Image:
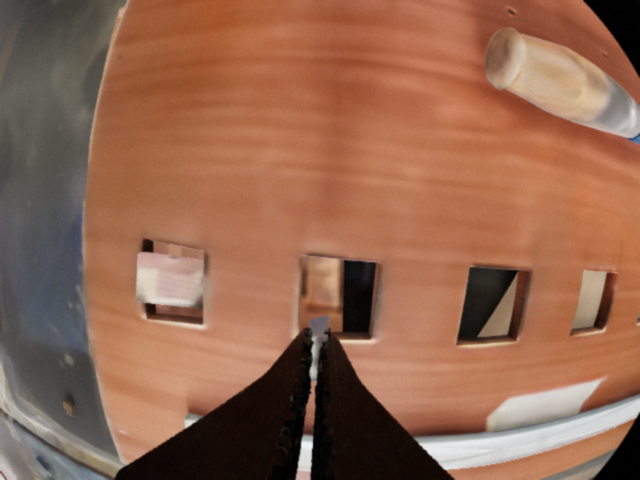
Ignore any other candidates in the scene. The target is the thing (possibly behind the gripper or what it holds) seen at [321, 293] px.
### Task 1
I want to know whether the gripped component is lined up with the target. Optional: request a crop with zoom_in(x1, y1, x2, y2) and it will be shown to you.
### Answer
zoom_in(250, 230, 420, 400)
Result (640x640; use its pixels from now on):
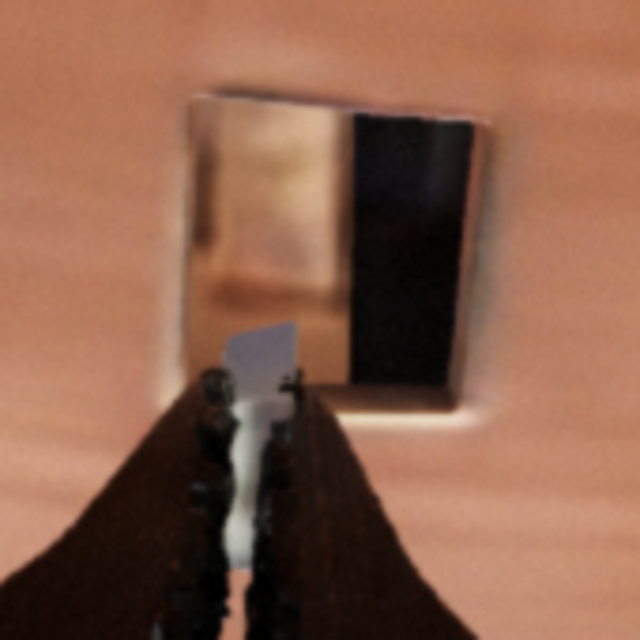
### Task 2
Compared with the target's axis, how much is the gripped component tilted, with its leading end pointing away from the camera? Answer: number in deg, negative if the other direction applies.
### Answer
-11.7
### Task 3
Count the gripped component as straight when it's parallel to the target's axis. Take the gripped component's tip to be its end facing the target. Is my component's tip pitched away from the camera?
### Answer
No.
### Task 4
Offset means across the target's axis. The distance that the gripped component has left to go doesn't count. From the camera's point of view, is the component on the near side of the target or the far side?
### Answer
The far side.
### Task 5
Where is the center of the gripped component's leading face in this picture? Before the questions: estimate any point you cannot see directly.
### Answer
[255, 403]
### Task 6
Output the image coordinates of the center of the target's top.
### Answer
[270, 239]
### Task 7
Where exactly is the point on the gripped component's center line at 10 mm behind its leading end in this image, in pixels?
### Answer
[248, 470]
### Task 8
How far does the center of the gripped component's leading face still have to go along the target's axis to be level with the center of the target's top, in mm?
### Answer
Unclear when looking along the axis: about 23 to 37 mm. A look from the side would settle it.
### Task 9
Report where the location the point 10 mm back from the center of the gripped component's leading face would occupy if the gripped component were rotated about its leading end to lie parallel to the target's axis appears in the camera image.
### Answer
[250, 450]
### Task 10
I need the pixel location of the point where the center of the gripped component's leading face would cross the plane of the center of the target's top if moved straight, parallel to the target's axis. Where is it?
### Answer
[264, 302]
